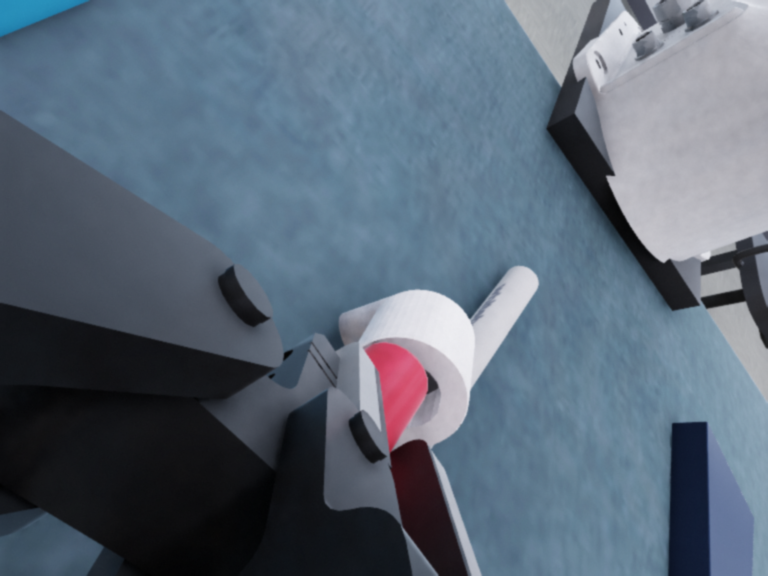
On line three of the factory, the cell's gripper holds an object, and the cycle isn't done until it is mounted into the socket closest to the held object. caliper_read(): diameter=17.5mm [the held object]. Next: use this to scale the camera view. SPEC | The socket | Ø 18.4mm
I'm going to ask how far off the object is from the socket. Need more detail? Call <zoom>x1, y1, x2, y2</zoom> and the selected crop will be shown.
<zoom>300, 250, 510, 460</zoom>
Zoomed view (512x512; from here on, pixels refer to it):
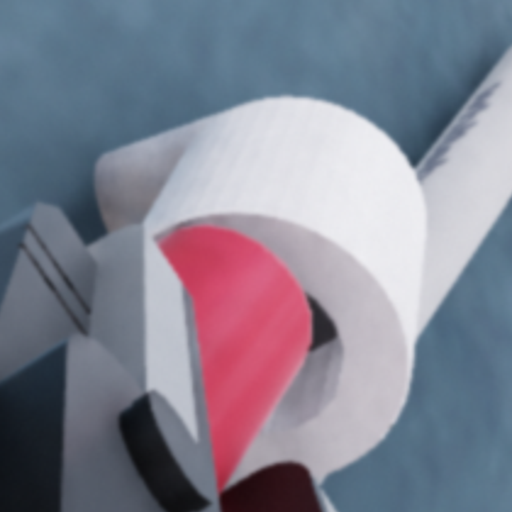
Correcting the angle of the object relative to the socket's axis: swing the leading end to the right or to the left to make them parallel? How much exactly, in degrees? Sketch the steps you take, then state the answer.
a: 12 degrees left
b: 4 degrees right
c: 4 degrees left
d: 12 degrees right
Leading end at (229, 301)
10 mm back along its center line: (181, 362)
If it were straight, that would be at (207, 359)
The difference has a component of 23.2 px to the left
At about 11.52 px/mm, that's 23.2 / 11.52 = 2.0 mm
Its back end leans asin(2.0 / 10) = 12° that way, so its leading end points to the right
Final answer: a
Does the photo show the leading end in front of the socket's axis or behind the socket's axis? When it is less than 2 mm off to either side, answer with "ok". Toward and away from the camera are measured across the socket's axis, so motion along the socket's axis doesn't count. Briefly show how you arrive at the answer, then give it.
Leading end at (229, 301), socket at (250, 353)
Gap along the axis ≈ 3.0 mm
Pushed straight in, it lands at (235, 285)
Its miss has a component of 58.7 px toward the viewer
Scale that way ≈ 8.7 px/mm
Offset = 58.7 / 8.7 = 6.7 mm
Final answer: In front
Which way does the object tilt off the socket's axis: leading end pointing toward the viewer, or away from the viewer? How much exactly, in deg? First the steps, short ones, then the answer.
Leading end at (229, 301)
10 mm back along its center line: (181, 362)
If it were straight, that would be at (207, 359)
The difference has a component of 14.1 px away from the viewer
At about 9.54 px/mm, that's 14.1 / 9.54 = 1.5 mm
Its back end leans asin(1.5 / 10) = 9° that way, so its leading end points toward the viewer
Final answer: Toward, 9 degrees
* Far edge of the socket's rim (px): (224, 425)
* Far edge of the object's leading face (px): (209, 367)
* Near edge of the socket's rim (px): (278, 276)
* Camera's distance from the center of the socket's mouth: 12.0 cm
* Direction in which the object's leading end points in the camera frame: [0.44, -0.40, 0.80]
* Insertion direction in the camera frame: [0.22, -0.35, 0.91]
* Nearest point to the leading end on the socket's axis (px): (245, 370)
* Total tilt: 14 degrees
